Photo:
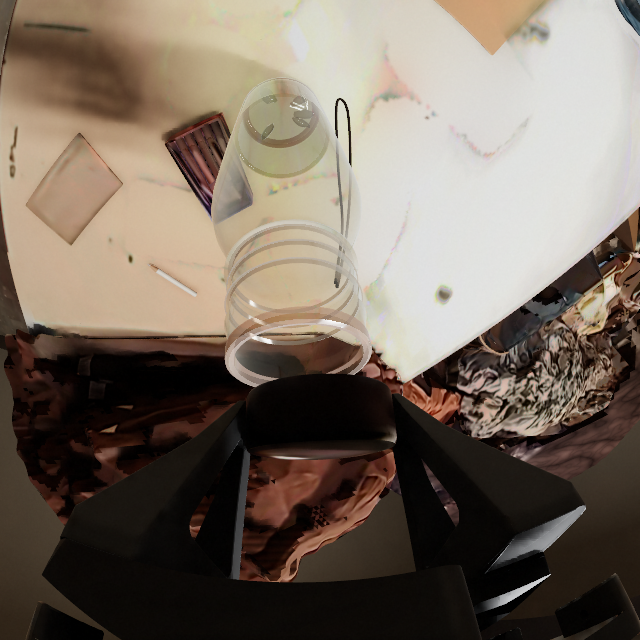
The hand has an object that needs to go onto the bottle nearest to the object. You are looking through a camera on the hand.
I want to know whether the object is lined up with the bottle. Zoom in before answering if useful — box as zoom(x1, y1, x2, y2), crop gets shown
zoom(180, 300, 440, 560)
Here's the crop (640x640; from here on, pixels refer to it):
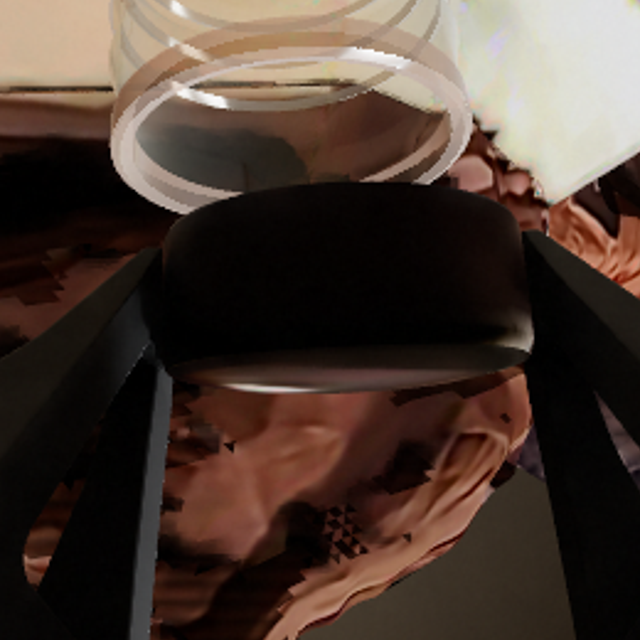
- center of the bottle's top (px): (293, 157)
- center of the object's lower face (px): (342, 244)
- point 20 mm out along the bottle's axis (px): (308, 308)
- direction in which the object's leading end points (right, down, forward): [-0.05, -0.85, 0.52]
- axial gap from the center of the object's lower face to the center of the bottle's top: 3.6 mm
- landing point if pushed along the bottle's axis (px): (339, 223)
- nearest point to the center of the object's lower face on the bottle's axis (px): (295, 182)
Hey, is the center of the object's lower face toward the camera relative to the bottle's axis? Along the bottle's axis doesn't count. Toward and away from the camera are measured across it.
no
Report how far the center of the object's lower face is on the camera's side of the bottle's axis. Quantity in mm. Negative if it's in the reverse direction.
-23.3
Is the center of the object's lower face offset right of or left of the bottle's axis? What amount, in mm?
right, 5.3 mm
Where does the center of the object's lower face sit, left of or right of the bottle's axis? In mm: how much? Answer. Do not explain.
right, 5.3 mm
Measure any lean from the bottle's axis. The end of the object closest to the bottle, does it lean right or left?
It leans right.
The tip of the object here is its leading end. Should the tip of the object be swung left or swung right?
It should be swung left.
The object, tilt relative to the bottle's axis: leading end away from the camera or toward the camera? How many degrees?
toward, 4°
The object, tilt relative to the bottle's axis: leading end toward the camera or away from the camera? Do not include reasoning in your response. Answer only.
toward
